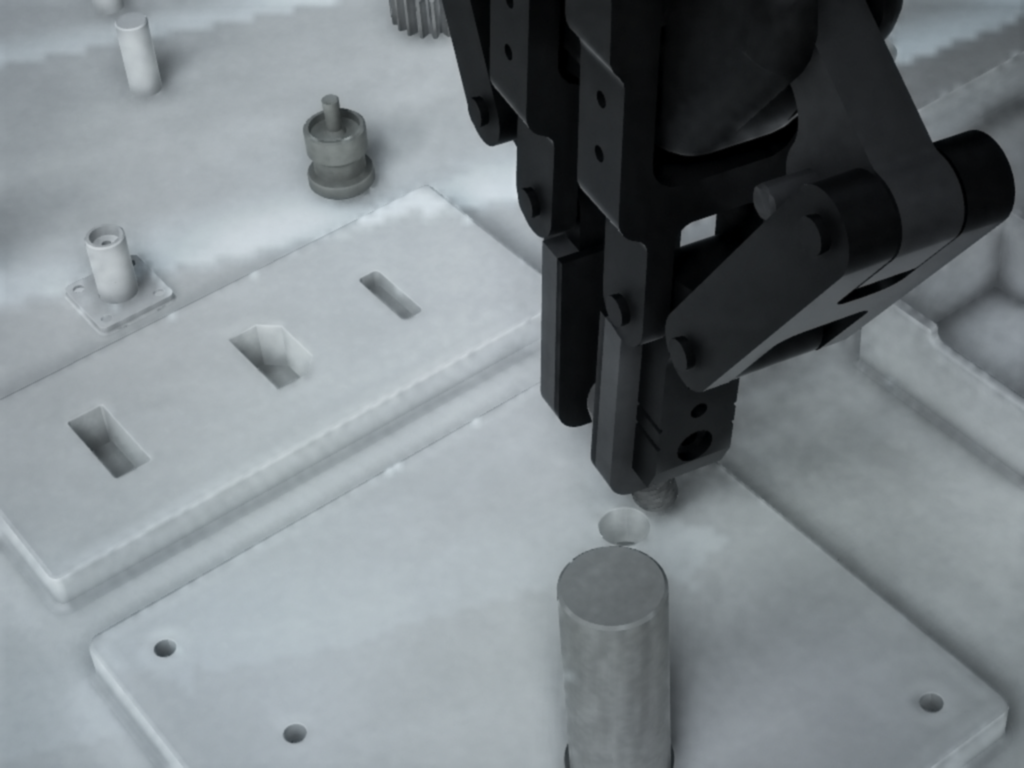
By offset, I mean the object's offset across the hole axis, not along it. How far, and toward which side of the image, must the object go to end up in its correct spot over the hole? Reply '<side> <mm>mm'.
left 6mm
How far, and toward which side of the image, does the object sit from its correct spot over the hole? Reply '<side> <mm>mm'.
right 6mm
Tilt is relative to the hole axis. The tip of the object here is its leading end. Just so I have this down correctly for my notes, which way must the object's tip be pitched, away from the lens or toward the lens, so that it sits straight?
Toward
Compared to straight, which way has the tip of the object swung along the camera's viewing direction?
Away from the camera
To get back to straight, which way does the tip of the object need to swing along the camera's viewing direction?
Toward the camera
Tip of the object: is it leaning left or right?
Right.
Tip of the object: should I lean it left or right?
Left.
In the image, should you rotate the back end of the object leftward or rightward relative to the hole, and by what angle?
Rightward, 10.3°
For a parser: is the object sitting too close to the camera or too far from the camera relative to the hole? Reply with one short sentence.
It is too far from the camera.
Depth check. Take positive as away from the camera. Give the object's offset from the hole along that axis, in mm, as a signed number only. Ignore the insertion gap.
+6
